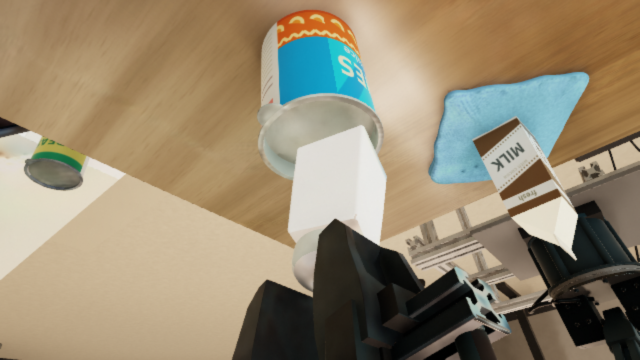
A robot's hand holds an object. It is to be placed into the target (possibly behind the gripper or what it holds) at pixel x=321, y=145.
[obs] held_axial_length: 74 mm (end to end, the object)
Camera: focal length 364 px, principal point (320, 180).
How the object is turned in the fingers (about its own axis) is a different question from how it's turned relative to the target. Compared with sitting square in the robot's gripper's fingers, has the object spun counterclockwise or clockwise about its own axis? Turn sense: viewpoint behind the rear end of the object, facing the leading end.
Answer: clockwise
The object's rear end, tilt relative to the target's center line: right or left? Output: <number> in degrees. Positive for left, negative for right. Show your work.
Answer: Leading end at (341, 162)
30 mm back along its center line: (337, 200)
If it were straight, that would be at (349, 212)
The difference has a component of 10.1 px left
At about 2.26 px/mm, that's 10.1 / 2.26 = 4.5 mm
Its rear end leans asin(4.5 / 30) = 9° that way, so its leading end points right
Answer: 9
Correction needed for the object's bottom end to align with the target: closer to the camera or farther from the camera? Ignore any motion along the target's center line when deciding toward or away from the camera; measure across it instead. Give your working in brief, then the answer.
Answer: Leading end at (341, 162), target at (321, 145)
Gap along the axis ≈ 15.2 mm
Pushed straight in, it lands at (337, 140)
Its miss has a component of 2.5 px closer to the camera
Scale that way ≈ 1.3 px/mm
Offset = 2.5 / 1.3 = 1.9 mm
Answer: farther
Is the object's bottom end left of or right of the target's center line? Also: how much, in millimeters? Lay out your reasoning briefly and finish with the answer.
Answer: Leading end at (341, 162), target at (321, 145)
Gap along the axis ≈ 15.2 mm
Pushed straight in, it lands at (337, 140)
Its miss has a component of 16.5 px right
Scale that way ≈ 1.89 px/mm
Offset = 16.5 / 1.89 = 8.7 mm
Answer: 8.7 mm right
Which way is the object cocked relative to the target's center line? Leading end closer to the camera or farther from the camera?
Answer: farther
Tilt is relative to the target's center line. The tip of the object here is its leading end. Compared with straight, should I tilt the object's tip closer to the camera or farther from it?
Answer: Closer to the camera.
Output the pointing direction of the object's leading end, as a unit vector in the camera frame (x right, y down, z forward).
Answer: [0.10, -0.60, 0.80]
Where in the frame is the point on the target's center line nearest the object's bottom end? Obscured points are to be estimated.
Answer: (324, 167)
